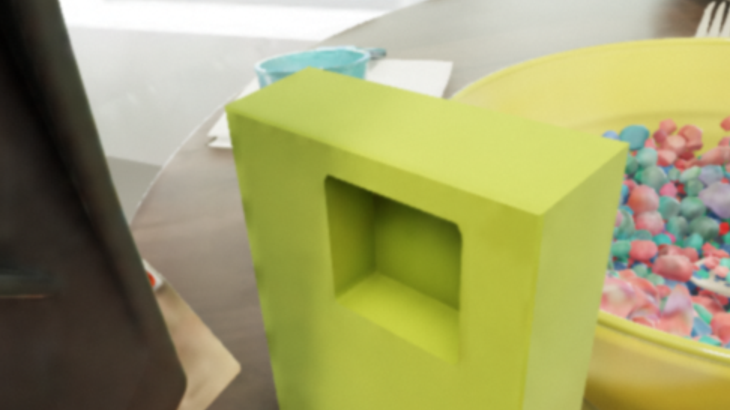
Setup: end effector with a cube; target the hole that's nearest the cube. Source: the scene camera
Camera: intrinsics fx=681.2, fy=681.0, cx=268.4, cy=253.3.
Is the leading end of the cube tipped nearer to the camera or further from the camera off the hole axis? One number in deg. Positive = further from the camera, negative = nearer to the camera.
-19
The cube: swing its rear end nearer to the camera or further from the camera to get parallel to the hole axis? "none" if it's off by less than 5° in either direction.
nearer
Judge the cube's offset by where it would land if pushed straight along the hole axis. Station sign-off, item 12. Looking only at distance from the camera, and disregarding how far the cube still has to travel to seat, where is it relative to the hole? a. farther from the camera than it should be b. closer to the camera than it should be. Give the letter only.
a
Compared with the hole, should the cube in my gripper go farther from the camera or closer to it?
It should go closer to the camera.
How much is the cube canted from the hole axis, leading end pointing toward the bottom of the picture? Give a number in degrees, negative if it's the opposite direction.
-12
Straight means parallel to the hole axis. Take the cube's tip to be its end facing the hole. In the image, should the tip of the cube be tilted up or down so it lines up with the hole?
down
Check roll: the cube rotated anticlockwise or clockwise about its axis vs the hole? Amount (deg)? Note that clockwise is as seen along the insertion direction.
clockwise, 5°
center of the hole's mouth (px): [389, 269]
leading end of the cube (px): [158, 281]
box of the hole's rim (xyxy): [322, 172, 462, 368]
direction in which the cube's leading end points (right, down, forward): [0.70, -0.69, 0.19]
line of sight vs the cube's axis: 87°
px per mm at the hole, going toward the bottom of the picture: 5.5
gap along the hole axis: 36.2 mm
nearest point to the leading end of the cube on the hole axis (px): [239, 379]
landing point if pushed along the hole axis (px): [311, 190]
